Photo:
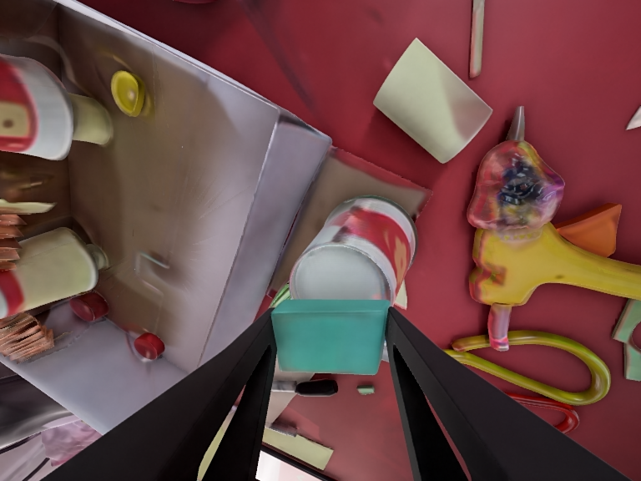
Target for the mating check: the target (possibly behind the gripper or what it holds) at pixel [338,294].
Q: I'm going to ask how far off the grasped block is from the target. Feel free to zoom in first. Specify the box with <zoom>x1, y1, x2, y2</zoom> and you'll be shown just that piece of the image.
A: <zoom>250, 160, 480, 390</zoom>
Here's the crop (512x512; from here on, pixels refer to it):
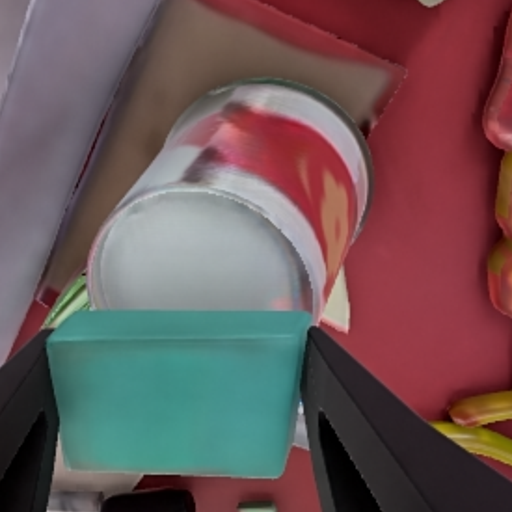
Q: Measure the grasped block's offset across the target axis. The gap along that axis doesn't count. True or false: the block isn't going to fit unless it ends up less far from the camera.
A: True
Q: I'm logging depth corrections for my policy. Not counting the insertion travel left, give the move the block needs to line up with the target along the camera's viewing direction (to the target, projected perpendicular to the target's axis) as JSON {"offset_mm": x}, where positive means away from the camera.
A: {"offset_mm": -10.7}
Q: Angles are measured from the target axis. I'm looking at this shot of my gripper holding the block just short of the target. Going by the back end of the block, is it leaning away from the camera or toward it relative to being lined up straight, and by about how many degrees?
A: Away from the camera, 5°
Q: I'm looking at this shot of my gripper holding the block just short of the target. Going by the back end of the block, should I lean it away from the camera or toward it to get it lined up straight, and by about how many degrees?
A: Toward the camera, 5°
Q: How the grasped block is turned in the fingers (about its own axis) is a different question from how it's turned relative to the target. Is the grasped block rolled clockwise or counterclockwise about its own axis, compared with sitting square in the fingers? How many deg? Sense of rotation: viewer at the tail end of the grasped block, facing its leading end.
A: Clockwise, 1 deg
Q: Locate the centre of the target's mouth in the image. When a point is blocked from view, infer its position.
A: [196, 299]
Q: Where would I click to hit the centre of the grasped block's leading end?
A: [188, 381]
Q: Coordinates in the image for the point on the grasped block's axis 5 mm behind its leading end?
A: [188, 402]
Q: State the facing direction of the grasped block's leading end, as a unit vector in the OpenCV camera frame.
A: [0.04, -0.49, 0.87]
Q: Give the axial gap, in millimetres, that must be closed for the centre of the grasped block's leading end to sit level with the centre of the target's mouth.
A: 13.0 mm
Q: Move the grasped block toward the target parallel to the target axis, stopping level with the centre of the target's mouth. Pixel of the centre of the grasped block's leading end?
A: [201, 342]
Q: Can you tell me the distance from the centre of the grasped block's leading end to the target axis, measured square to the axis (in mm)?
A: 11.5 mm
